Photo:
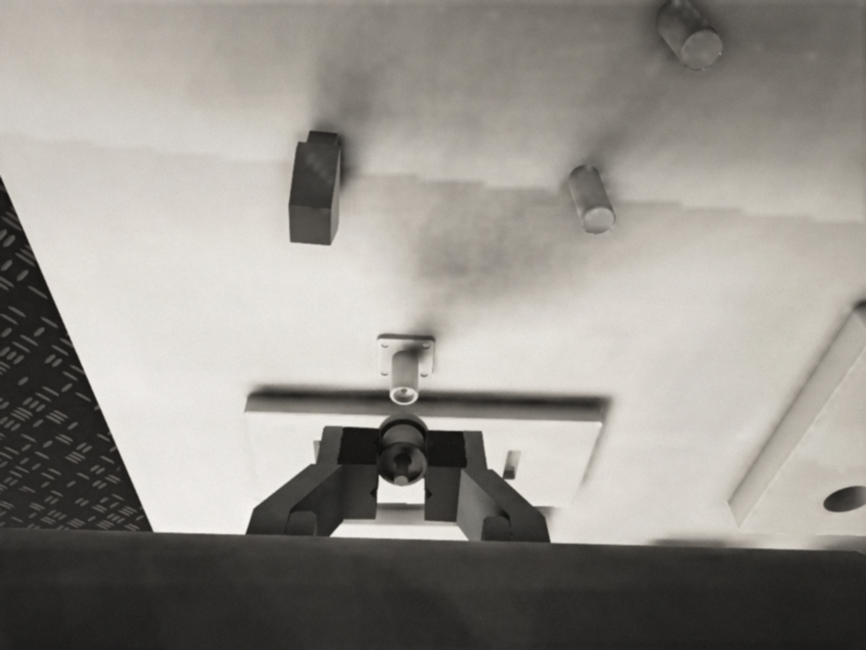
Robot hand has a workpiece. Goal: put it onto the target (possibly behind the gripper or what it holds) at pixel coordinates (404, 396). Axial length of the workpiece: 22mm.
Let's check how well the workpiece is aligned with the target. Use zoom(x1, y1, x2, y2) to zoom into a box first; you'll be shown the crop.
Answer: zoom(300, 330, 510, 540)
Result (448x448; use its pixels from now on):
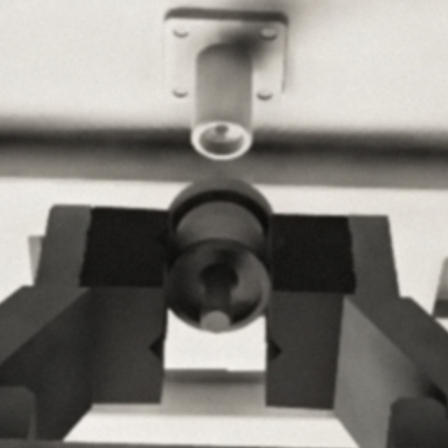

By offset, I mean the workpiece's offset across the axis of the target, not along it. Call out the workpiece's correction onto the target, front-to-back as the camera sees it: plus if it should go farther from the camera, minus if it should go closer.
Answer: -2 mm

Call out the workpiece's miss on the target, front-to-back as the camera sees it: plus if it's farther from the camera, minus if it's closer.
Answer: +2 mm

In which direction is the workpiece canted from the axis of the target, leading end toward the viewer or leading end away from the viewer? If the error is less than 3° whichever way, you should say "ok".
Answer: Away

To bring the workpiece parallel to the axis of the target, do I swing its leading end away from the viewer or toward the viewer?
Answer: Toward

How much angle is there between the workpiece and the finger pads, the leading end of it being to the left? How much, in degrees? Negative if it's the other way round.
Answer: 0
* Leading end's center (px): (220, 224)
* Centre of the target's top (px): (221, 140)
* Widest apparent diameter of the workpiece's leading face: 112 px
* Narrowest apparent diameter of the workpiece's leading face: 97 px
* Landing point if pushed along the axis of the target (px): (222, 148)
